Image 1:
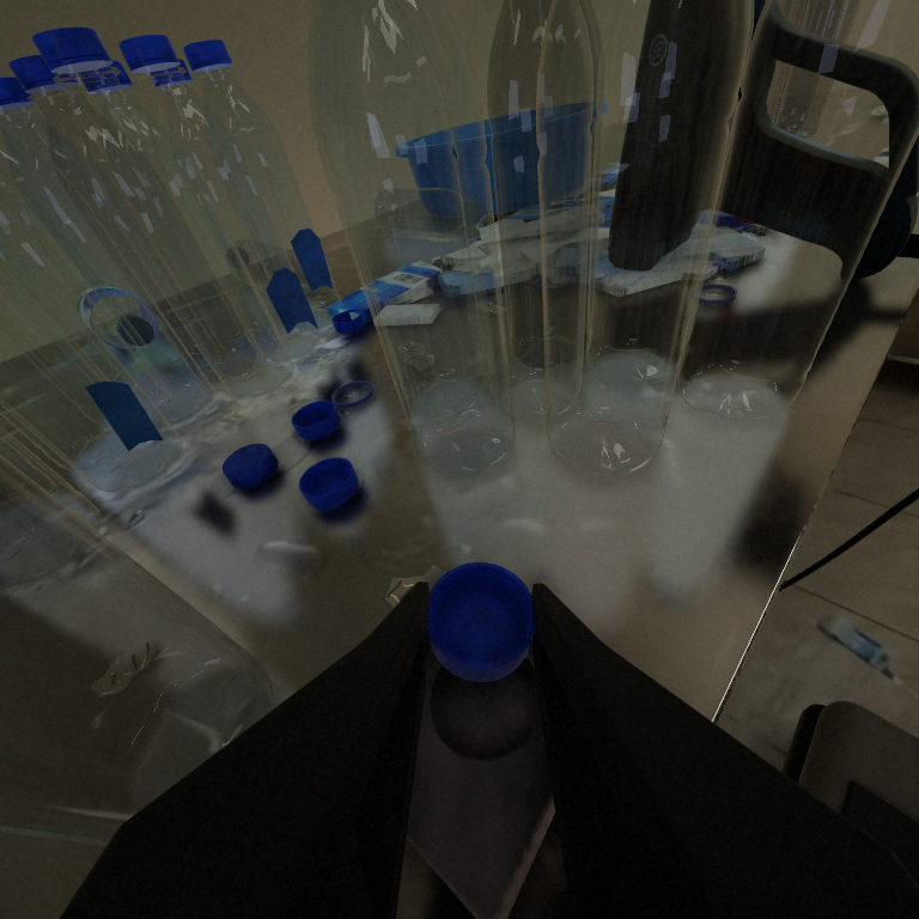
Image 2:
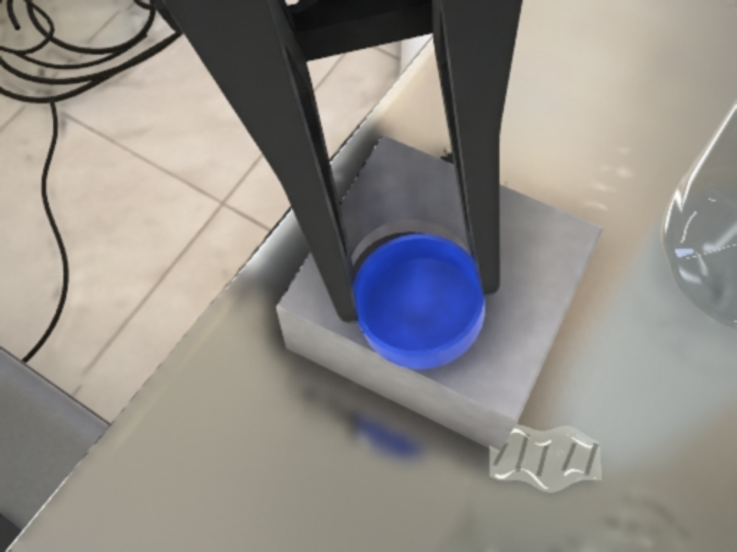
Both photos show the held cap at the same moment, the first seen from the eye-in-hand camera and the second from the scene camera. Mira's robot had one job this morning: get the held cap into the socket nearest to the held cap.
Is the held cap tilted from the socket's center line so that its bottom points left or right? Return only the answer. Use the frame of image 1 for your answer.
Left
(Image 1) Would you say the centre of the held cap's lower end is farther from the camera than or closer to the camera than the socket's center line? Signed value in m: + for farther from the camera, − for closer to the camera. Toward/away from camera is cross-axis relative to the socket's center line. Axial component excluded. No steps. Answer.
0.012
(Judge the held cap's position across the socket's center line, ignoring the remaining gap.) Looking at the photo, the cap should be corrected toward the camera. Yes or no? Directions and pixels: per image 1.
Yes
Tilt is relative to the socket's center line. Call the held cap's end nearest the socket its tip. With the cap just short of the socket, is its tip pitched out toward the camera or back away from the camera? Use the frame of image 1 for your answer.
Back away from the camera
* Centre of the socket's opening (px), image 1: (482, 688)
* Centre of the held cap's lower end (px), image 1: (479, 628)
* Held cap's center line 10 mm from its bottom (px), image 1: (480, 612)
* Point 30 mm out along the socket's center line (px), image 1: (464, 642)
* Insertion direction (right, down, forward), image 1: [0.17, 0.73, 0.67]
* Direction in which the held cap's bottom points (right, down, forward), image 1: [0.02, 0.73, 0.68]
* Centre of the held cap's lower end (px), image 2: (422, 311)
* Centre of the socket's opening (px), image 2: (412, 275)
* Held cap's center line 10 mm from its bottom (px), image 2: (417, 294)
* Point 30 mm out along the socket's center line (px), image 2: (419, 215)
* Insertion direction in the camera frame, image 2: [0.00, 0.43, 0.90]
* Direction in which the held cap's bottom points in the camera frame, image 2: [0.15, 0.41, 0.90]
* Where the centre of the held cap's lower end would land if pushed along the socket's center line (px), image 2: (420, 324)
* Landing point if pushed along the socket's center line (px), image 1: (483, 640)
